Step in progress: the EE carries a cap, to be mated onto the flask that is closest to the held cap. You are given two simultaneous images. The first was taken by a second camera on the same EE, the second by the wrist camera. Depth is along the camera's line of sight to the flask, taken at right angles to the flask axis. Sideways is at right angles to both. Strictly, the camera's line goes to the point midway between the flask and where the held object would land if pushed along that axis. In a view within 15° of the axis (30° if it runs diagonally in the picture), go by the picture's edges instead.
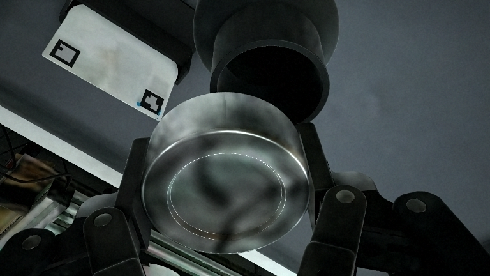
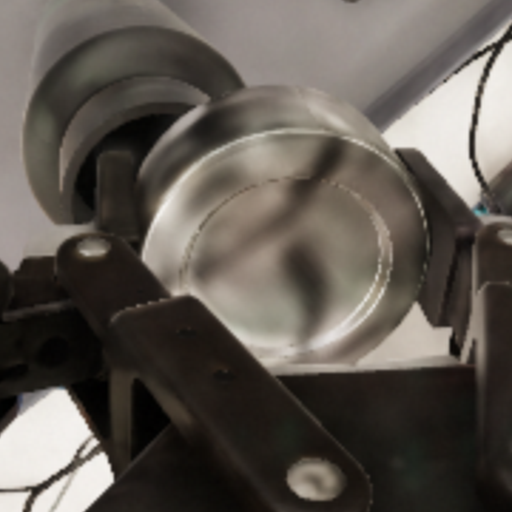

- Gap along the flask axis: 29 mm
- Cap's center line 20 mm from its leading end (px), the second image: [285, 266]
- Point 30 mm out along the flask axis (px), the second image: [182, 252]
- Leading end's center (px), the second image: [267, 213]
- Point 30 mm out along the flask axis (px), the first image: [272, 143]
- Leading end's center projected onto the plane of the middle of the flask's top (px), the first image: [228, 108]

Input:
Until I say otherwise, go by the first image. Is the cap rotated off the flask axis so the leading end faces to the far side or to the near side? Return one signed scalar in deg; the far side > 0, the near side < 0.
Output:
8

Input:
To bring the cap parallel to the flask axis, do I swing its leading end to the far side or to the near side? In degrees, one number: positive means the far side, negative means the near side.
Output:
-8

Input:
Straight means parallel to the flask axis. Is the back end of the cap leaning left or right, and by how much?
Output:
Right, 3°

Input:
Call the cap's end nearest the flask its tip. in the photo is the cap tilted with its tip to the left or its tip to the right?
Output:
left
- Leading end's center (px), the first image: [225, 158]
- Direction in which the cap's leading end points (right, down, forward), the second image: [0.01, -0.43, 0.90]
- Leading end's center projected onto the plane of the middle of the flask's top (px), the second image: [236, 170]
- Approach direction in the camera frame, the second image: [-0.06, -0.31, 0.95]
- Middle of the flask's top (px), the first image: [269, 92]
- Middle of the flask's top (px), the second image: [163, 201]
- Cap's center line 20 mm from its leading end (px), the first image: [226, 194]

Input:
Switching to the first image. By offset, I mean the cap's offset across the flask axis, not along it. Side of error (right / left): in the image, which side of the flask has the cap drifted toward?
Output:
Left

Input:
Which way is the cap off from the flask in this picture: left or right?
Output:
left

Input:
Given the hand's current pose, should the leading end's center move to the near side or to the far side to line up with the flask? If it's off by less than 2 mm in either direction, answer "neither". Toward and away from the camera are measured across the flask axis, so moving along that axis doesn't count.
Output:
Near side

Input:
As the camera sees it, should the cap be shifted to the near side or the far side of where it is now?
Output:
the near side
